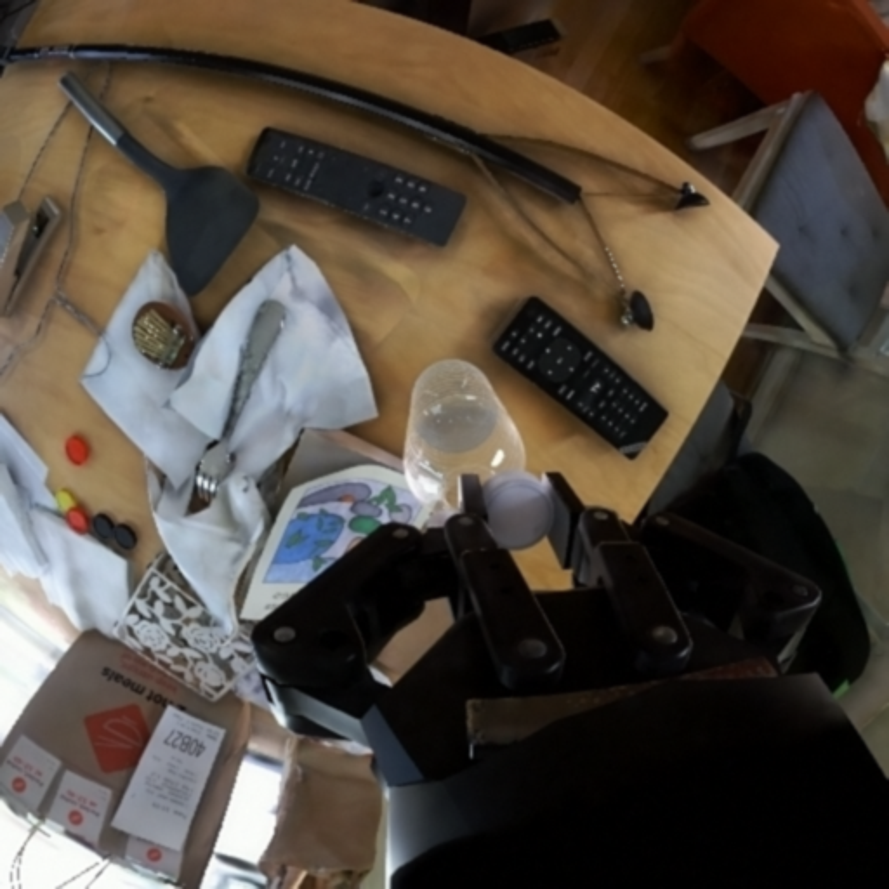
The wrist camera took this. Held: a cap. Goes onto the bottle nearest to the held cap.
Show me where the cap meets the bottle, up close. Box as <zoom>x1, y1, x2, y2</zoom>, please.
<zoom>370, 380, 600, 610</zoom>
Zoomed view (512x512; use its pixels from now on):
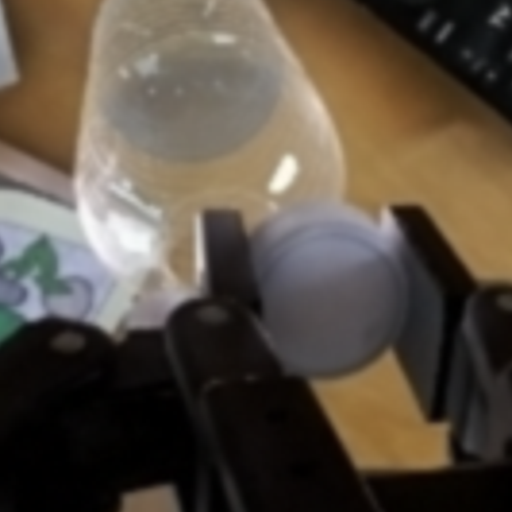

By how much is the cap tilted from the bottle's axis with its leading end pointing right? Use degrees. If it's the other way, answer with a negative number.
-2

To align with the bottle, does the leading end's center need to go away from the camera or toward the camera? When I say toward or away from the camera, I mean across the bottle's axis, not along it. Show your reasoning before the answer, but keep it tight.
Leading end at (314, 281), bottle at (223, 253)
Gap along the axis ≈ 27.7 mm
Pushed straight on, it lands at (290, 215)
Its miss has a component of 19.3 px toward the camera
Scale that way ≈ 4.67 px/mm
Offset = 19.3 / 4.67 = 4.1 mm
=> away

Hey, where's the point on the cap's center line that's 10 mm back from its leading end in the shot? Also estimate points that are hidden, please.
(325, 302)

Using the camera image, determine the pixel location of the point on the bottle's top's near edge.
(204, 190)

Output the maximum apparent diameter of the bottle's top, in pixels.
141

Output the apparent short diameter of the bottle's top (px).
127

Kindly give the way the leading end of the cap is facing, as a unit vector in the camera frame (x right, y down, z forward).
[-0.03, -0.20, 0.98]

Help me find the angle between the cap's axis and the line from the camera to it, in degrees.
22

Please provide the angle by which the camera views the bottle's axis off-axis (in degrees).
26

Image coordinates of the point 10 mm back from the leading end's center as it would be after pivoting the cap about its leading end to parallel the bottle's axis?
(325, 310)
